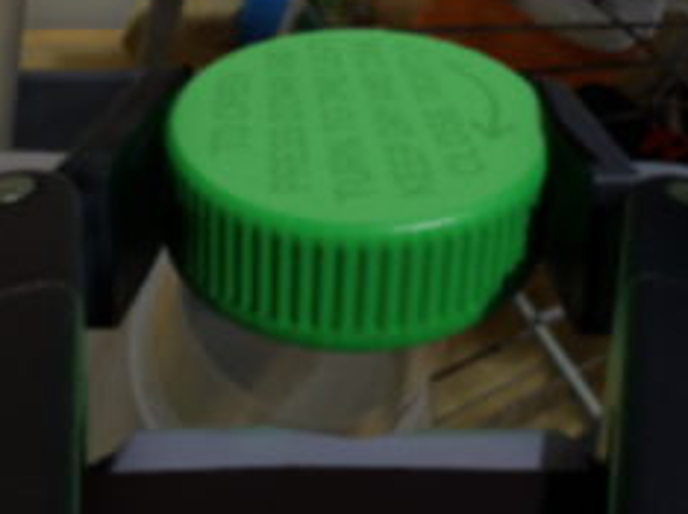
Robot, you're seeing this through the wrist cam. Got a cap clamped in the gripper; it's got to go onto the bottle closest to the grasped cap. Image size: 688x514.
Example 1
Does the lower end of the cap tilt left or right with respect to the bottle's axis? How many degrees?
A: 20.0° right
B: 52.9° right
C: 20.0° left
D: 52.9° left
A
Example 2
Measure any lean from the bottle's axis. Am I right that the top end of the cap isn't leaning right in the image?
Yes
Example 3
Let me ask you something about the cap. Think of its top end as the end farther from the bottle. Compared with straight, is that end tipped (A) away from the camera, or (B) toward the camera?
A
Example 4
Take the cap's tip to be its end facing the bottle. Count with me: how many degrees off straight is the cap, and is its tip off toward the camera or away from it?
3.5 degrees, toward the camera.
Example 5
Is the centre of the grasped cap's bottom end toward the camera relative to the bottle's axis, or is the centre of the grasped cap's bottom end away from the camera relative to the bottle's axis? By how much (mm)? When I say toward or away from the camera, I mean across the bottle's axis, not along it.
0.5 mm toward
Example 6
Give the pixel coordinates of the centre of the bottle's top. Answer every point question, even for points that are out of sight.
[320, 271]
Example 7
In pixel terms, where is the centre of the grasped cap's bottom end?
[361, 194]
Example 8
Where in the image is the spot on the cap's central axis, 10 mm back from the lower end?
[363, 140]
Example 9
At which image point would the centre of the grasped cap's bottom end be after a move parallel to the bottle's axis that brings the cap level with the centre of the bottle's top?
[320, 274]
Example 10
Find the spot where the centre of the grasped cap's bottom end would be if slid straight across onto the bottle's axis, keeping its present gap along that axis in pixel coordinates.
[360, 191]
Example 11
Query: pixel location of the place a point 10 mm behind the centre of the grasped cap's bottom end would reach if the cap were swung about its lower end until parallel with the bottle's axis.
[383, 150]
